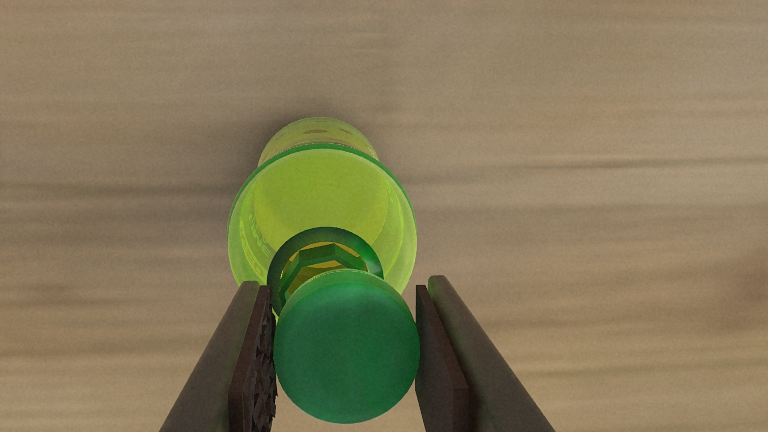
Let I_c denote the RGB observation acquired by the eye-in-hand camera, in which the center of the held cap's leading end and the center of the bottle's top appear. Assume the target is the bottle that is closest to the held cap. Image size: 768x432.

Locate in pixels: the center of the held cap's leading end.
[345, 333]
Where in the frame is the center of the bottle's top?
[326, 300]
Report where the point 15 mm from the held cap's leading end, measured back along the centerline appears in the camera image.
[347, 357]
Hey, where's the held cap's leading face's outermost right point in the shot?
[411, 326]
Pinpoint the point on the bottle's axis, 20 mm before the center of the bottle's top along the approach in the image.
[328, 330]
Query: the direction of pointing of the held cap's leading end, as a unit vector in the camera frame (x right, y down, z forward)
[-0.09, -0.15, 0.99]
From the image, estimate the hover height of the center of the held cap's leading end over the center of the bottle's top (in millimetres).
26.7 mm
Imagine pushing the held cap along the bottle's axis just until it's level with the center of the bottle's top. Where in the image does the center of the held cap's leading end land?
[340, 293]
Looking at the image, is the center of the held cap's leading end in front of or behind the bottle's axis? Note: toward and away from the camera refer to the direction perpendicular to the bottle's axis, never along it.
In front
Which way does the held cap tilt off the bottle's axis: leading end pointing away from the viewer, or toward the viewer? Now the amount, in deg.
Away, 4 deg
